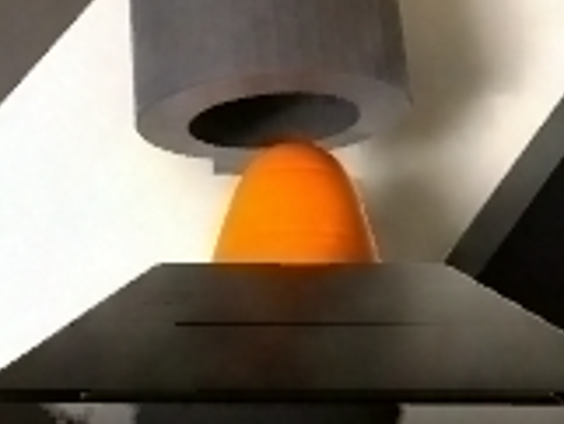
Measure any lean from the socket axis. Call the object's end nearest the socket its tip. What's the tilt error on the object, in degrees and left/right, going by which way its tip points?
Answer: 6° right

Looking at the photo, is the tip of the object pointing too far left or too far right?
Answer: It's pointing too far right.

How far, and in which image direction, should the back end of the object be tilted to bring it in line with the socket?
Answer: 6° to the right

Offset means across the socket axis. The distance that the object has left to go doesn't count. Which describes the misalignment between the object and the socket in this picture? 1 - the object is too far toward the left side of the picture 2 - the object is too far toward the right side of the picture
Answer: 2

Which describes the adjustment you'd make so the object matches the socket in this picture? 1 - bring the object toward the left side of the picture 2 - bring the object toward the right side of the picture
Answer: 1

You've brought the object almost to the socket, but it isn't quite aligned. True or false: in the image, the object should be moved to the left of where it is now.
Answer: True
